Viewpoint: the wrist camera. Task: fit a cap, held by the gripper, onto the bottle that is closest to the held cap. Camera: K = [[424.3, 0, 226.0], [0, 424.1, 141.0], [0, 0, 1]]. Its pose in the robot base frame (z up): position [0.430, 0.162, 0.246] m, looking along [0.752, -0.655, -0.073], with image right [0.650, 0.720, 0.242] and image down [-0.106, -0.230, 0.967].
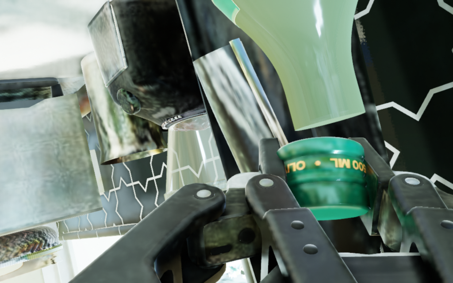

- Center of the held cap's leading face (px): (318, 150)
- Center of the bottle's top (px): (329, 121)
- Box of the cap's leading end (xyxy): [275, 135, 363, 162]
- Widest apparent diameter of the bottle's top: 73 px
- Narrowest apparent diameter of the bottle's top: 4 px
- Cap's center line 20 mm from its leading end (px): (323, 204)
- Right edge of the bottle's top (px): (365, 112)
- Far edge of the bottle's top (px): (329, 123)
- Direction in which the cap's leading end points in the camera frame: [-0.01, -0.94, 0.33]
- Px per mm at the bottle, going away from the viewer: 0.2
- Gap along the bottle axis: 8.9 mm
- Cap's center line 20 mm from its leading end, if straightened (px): (333, 204)
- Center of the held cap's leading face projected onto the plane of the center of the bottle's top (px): (312, 126)
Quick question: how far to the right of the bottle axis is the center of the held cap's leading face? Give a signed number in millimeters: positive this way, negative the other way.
-6.3
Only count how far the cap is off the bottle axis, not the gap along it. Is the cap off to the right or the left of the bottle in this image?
The left
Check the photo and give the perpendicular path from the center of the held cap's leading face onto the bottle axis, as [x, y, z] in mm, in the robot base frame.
[1.6, 6.3, 0.0]
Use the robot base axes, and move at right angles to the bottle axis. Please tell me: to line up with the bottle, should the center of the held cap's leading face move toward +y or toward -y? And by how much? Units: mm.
+y, 6.3 mm
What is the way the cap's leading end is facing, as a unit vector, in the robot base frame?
[0.34, 0.00, -0.94]
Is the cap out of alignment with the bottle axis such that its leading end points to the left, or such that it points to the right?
Right
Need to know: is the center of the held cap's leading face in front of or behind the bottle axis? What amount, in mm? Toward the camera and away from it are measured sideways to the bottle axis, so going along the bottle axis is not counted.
Unclear from this view: somewhere between 18.0 mm in front and 6.0 mm behind. I'd look again from closer, or from another side.
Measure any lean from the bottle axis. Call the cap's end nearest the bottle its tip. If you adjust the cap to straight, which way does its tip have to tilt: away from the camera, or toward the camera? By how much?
Toward the camera, 18 degrees
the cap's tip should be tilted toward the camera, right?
yes
